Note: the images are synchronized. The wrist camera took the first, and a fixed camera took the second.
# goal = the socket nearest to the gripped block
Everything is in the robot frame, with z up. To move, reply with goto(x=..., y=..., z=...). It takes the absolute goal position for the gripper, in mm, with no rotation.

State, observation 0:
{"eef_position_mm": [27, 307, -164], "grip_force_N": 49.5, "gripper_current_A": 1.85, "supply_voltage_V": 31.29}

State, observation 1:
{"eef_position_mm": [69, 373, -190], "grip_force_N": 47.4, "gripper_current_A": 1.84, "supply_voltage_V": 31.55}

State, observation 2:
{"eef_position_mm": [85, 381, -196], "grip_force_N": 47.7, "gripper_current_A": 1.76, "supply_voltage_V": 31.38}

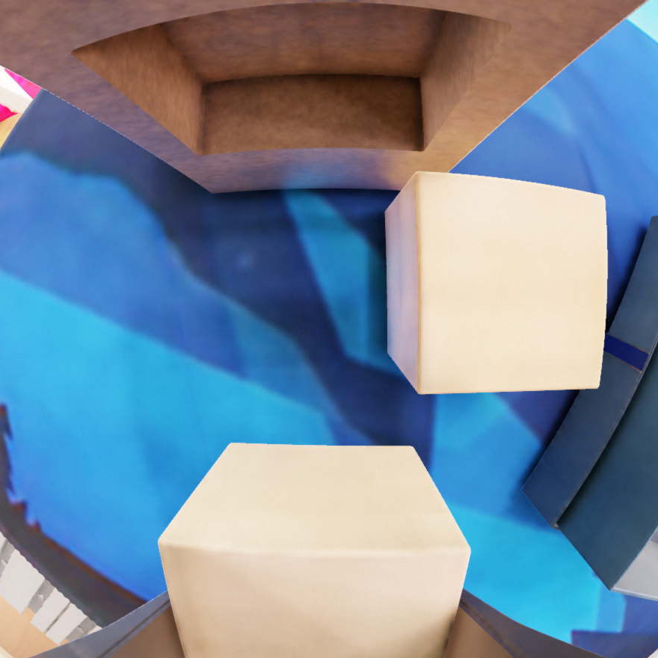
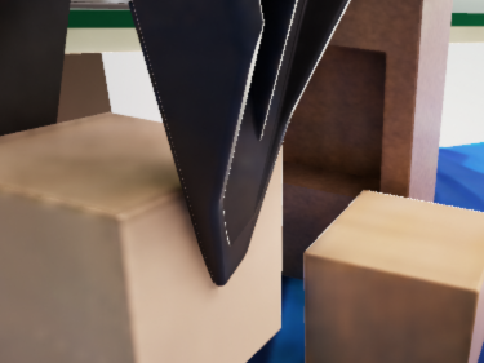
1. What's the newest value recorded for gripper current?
1.76 A
